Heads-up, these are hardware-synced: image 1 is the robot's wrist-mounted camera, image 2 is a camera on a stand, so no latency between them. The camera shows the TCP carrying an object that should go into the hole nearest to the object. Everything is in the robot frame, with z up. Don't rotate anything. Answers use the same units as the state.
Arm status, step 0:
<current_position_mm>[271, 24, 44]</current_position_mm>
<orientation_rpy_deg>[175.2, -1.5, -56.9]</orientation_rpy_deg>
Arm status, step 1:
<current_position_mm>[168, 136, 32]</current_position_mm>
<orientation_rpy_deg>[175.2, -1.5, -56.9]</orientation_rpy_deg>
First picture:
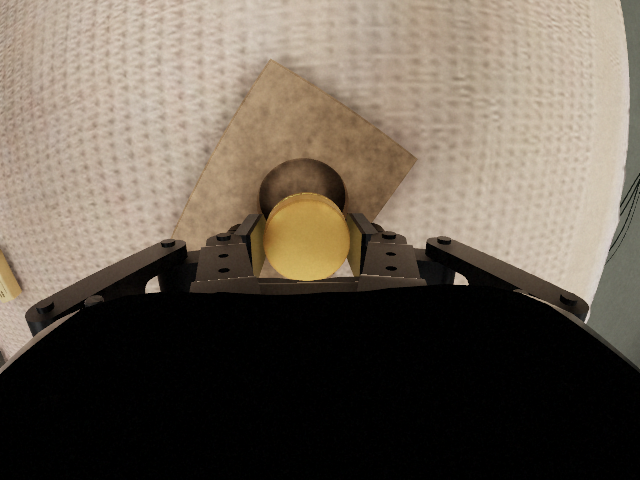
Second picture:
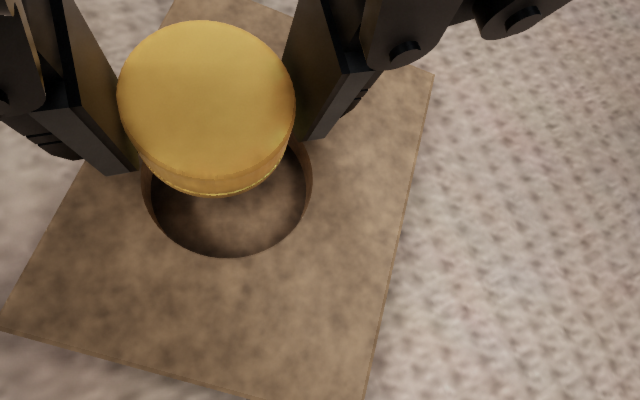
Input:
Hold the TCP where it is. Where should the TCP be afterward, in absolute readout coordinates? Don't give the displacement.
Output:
[168, 136, 32]
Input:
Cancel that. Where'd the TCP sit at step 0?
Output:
[271, 24, 44]
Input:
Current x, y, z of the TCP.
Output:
[168, 136, 32]
